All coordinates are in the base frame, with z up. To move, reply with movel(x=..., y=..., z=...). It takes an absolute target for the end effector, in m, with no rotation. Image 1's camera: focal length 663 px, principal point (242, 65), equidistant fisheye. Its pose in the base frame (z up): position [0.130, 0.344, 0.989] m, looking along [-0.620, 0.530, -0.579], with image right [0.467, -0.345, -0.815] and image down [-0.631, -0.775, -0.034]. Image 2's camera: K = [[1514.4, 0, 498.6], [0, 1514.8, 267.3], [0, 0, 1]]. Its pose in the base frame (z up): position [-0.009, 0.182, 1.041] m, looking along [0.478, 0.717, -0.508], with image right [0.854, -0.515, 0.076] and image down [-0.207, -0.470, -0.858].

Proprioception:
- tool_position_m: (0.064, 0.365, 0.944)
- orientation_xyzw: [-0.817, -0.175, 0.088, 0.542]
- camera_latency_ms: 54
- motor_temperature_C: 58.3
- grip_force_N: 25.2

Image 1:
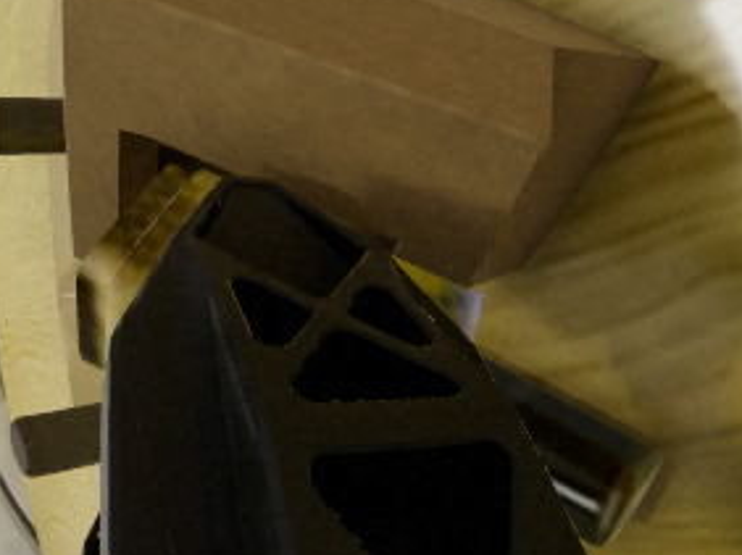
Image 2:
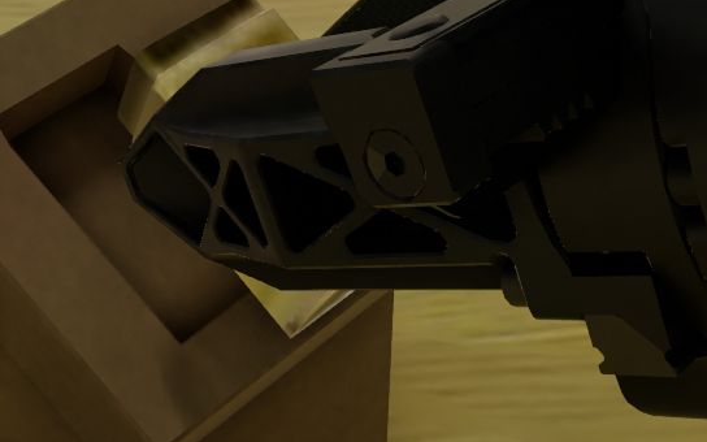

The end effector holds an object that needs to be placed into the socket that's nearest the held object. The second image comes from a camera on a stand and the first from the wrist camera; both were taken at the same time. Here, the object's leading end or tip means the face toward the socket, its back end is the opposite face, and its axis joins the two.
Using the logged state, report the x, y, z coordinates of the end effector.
(0.064, 0.365, 0.944)
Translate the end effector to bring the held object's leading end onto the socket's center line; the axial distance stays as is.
movel(x=0.052, y=0.371, z=0.949)
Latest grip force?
25.2 N
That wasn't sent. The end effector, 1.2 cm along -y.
movel(x=0.064, y=0.353, z=0.944)
